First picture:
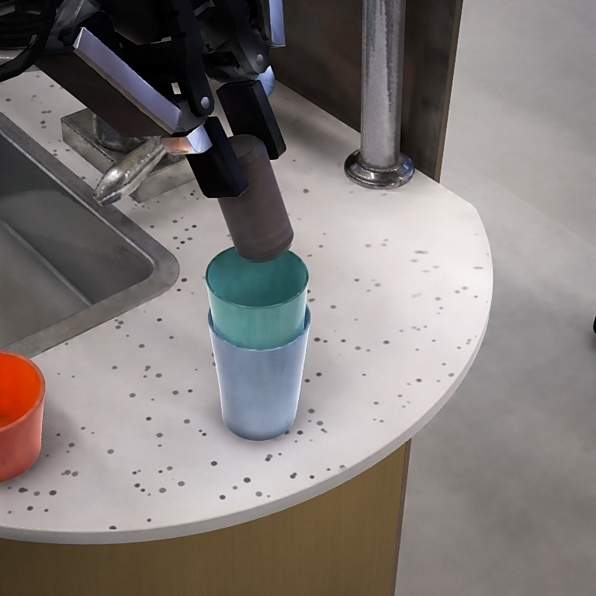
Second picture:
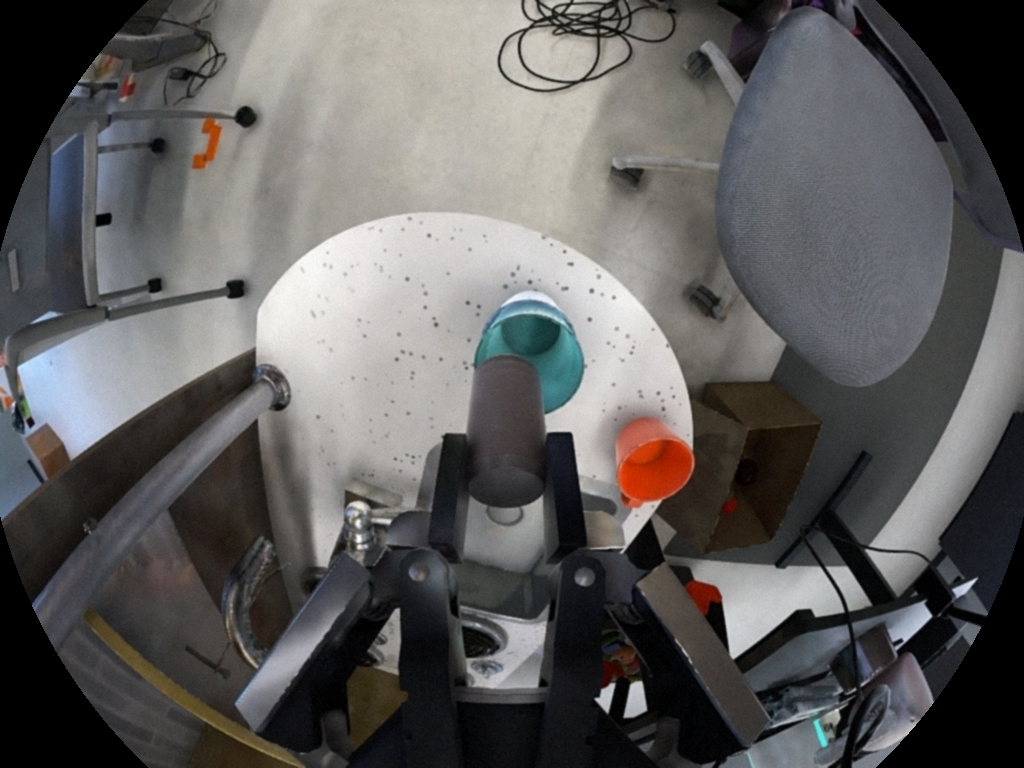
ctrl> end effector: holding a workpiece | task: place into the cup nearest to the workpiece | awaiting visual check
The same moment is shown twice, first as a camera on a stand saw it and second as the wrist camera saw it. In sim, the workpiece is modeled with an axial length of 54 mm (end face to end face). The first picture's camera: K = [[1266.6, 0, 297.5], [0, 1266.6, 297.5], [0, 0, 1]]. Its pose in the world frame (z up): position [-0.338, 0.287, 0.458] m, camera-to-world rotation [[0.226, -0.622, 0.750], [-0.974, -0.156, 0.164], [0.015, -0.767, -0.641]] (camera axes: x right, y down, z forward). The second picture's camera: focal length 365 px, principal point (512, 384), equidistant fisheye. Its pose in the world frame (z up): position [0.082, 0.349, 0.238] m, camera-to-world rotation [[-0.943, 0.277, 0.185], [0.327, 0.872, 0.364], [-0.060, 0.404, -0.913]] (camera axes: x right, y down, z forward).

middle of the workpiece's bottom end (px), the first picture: (267, 248)
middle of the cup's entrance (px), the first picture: (257, 275)
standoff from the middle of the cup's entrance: 9.5 mm
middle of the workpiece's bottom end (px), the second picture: (506, 376)
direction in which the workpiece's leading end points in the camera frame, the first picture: [0.27, 0.80, 0.54]
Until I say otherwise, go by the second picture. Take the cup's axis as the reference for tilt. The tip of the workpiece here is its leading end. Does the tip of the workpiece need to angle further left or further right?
Further right
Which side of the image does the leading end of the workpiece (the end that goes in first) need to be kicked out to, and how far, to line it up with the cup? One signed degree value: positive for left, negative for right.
-6°
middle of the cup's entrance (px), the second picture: (529, 367)
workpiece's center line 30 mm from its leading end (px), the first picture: (248, 193)
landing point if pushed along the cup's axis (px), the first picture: (267, 264)
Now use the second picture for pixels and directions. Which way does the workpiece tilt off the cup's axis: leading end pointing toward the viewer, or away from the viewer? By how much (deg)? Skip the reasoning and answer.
toward, 17 degrees
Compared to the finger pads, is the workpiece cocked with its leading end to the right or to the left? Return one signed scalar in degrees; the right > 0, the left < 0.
-1
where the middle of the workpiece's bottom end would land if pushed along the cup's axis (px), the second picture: (507, 368)
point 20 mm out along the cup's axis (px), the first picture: (257, 240)
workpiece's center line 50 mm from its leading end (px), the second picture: (506, 479)
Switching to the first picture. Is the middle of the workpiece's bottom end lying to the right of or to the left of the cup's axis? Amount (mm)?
right, 4.6 mm
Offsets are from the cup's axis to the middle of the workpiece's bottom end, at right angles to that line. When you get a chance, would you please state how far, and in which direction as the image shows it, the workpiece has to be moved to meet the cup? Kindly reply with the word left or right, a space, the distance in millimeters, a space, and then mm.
left 4.6 mm
